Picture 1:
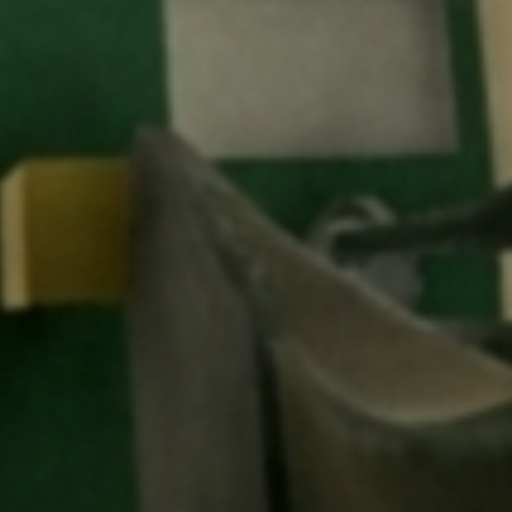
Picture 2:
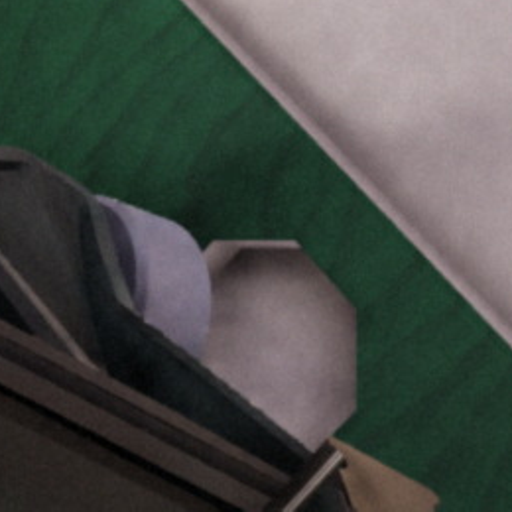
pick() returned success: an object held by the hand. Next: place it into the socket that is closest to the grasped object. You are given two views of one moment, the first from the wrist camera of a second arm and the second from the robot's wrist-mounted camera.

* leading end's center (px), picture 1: x=355, y=273
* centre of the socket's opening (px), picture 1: x=360, y=257
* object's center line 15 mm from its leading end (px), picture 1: x=371, y=277
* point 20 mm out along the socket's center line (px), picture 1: x=403, y=251
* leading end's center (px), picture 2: x=141, y=320
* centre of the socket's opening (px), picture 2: x=247, y=353
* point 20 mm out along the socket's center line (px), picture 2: x=168, y=343
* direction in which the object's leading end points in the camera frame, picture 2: [0.77, 0.36, 0.53]
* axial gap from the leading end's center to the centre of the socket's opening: 11.6 mm
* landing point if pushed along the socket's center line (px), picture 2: x=187, y=327
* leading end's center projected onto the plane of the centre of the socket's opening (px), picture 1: x=331, y=276

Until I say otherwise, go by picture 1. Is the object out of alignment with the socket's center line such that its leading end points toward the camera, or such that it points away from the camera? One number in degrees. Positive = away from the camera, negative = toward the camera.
17.0

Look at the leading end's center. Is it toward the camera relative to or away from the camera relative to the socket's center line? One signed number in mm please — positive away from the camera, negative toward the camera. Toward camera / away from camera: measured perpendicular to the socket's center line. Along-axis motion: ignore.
-8.6

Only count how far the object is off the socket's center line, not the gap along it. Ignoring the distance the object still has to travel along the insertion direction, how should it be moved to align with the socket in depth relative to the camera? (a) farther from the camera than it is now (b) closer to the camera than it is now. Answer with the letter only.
a

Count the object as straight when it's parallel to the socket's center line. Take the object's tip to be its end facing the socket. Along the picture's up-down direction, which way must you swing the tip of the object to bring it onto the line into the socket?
Downward

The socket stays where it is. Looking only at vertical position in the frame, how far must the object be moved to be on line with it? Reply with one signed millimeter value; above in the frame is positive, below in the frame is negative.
+3.8 mm

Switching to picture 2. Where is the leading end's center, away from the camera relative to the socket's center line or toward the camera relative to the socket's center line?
away

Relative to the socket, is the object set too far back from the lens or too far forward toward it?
Too far back from the lens, 9.2 mm.
